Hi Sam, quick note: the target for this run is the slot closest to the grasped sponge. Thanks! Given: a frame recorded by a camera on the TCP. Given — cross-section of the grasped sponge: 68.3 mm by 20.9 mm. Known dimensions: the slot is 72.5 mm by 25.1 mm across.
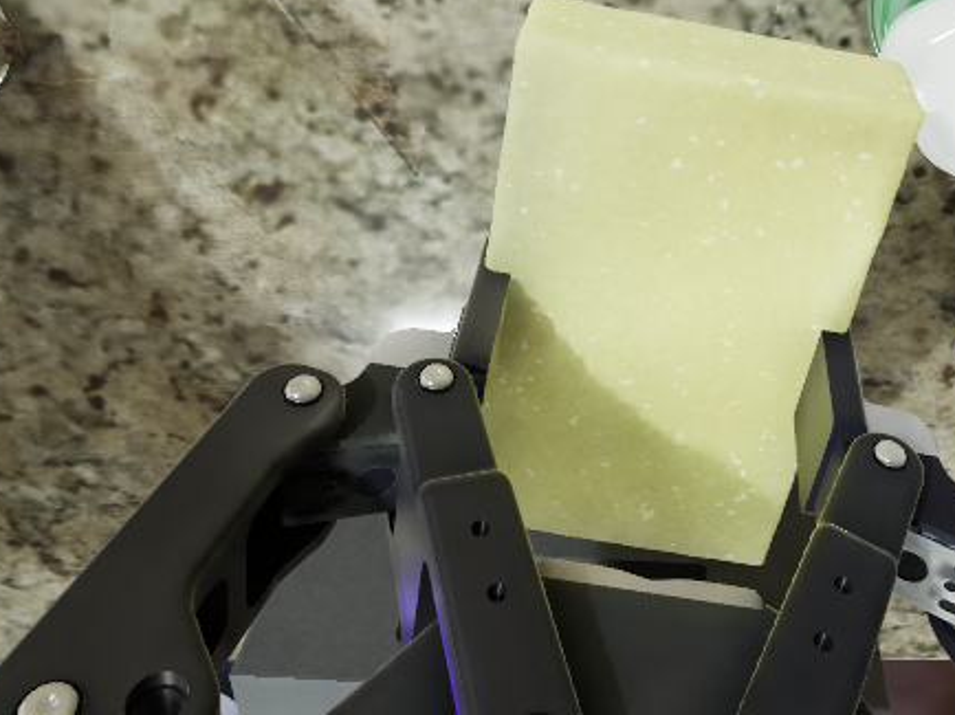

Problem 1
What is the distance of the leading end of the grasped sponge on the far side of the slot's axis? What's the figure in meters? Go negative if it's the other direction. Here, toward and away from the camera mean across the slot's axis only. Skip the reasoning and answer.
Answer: -0.0050

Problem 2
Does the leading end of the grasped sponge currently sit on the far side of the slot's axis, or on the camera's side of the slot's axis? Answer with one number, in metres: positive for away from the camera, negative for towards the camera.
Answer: -0.0050

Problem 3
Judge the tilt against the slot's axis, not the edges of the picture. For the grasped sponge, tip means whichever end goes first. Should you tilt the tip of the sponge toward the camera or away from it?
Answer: toward

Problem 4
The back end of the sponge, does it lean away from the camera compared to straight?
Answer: No
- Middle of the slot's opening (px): [557, 601]
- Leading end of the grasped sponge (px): [611, 506]
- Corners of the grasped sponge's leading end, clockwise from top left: [469, 445], [758, 492], [762, 571], [448, 521]
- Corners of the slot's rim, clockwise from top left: [421, 549], [707, 564], [707, 659], [392, 642]
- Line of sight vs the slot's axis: 37°
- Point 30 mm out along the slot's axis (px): [554, 513]
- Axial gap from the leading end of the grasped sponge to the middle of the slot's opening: 0.0369 m
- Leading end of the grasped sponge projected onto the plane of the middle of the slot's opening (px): [610, 617]
